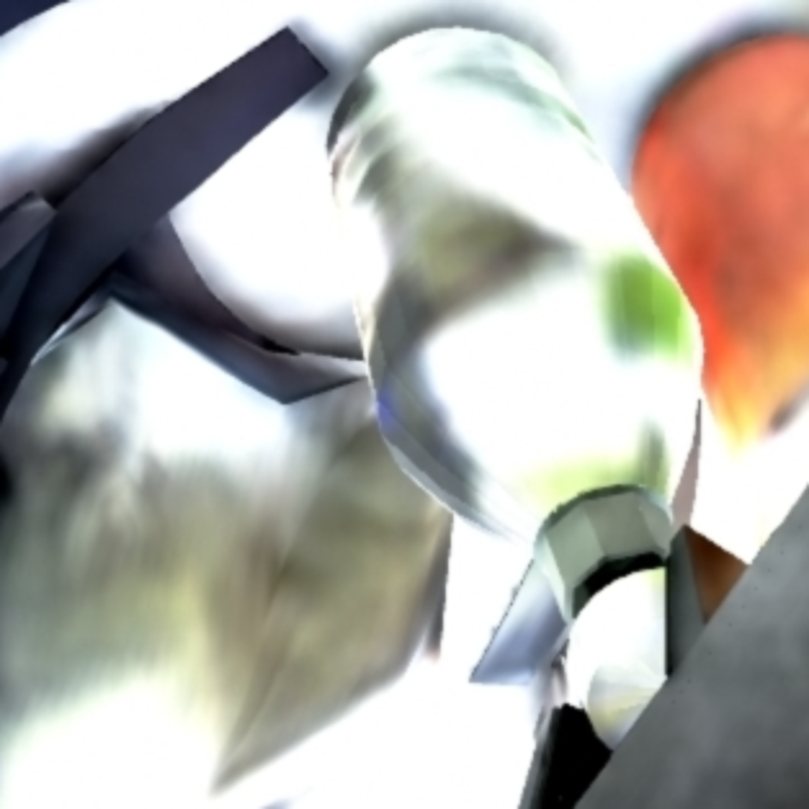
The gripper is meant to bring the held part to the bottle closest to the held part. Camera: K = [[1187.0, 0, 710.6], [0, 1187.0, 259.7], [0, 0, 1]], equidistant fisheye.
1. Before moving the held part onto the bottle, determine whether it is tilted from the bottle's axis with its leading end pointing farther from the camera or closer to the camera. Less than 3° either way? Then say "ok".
farther
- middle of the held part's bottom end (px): (650, 639)
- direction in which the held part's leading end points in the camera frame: [-0.29, -0.22, 0.93]
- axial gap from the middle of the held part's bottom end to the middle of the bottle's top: 10.8 mm
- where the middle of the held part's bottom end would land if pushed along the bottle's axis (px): (629, 590)
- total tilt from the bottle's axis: 22.5°
